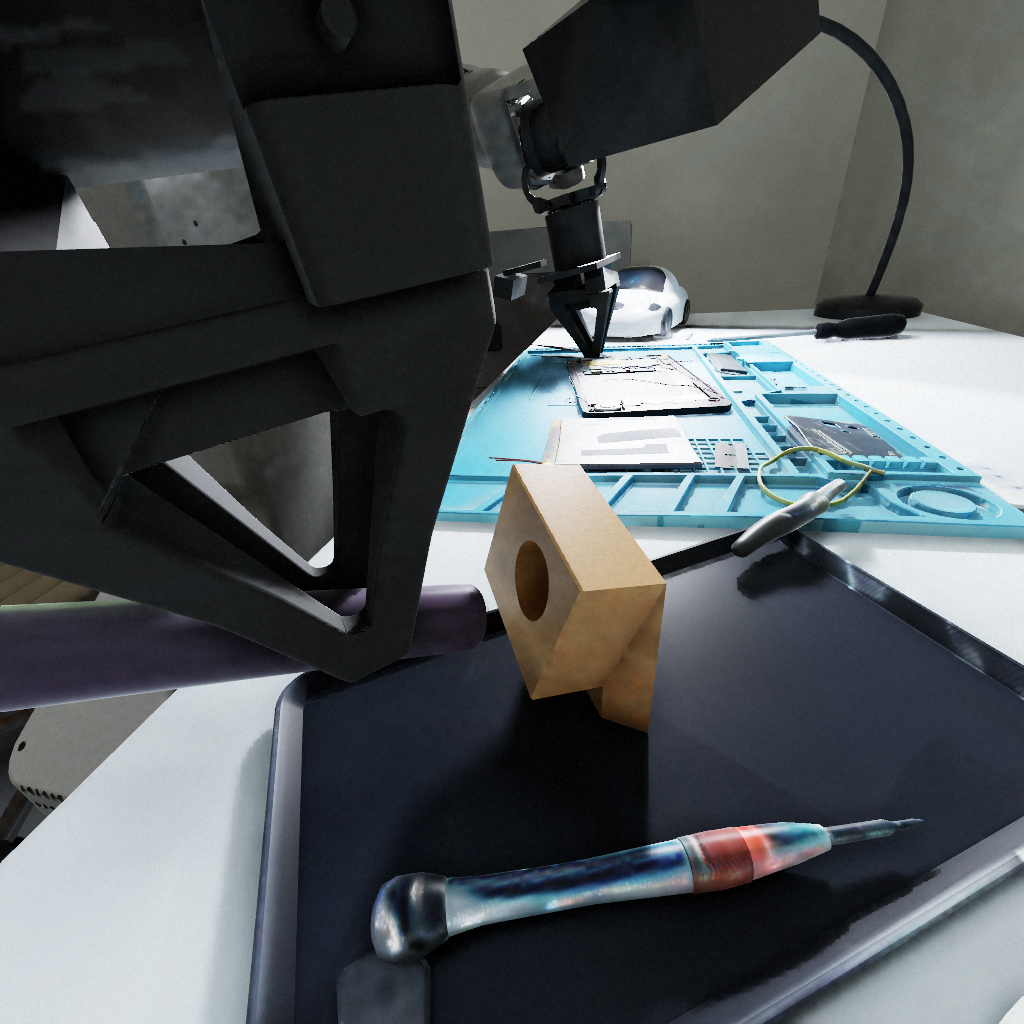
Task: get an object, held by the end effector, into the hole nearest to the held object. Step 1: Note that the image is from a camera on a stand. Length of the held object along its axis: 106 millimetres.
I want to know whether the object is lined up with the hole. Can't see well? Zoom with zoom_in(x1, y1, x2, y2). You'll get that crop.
zoom_in(160, 350, 610, 800)
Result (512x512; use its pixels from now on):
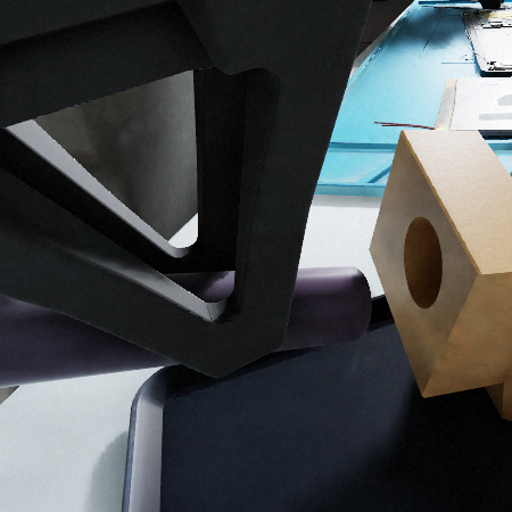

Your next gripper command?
Tilt the object's rear end 10° further from the camera, pivoting on its leading end. Shift the object 7.5 mm toward the top of the picture and 11.5 mm nearer to the camera. Then push it straight in.
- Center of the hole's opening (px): x=422, y=263
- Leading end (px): x=355, y=303
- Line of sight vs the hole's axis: 66°
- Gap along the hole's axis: 12.7 mm
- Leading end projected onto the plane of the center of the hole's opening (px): x=406, y=298
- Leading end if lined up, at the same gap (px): x=368, y=268
